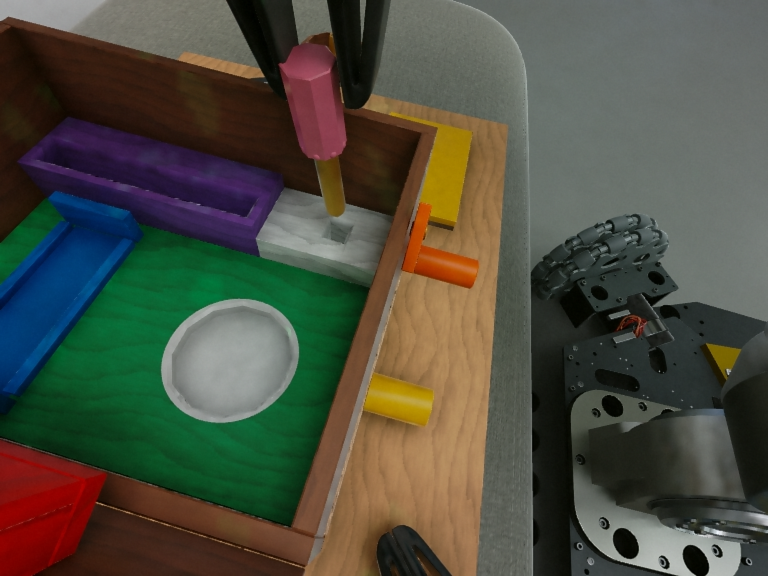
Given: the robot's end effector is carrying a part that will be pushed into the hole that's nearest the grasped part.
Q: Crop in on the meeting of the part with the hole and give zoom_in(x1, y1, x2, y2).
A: zoom_in(250, 130, 410, 290)
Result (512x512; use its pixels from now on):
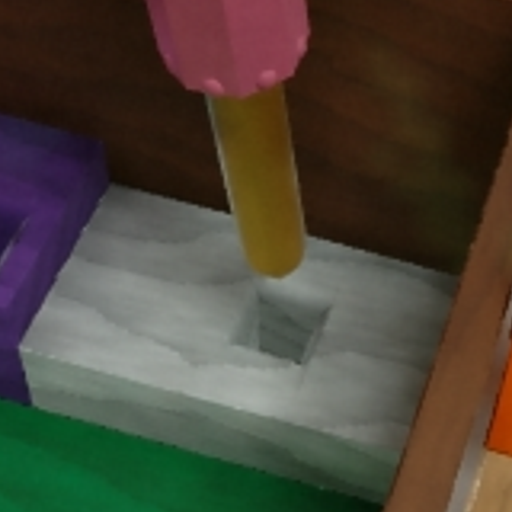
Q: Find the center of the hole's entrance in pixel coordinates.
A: [279, 322]
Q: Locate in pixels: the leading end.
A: [277, 267]
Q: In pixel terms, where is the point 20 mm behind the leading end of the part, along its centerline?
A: [251, 126]
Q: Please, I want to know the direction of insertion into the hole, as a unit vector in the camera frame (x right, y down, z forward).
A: [-0.11, 0.52, 0.85]
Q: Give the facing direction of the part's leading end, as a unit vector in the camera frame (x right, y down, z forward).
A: [0.01, 0.44, 0.90]
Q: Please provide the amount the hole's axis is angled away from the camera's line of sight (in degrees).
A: 40°
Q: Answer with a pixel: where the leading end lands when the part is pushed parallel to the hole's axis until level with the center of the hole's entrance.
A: [277, 323]
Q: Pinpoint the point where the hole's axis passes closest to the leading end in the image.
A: [280, 265]
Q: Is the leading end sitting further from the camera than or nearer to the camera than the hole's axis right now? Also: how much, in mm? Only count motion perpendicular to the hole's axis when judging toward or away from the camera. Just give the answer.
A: nearer, 0.3 mm
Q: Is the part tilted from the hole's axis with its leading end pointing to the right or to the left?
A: right
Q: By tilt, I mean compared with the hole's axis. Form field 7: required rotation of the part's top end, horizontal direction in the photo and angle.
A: Right, 7°
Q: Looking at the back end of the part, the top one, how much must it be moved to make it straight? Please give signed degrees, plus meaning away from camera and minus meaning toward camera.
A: +5°
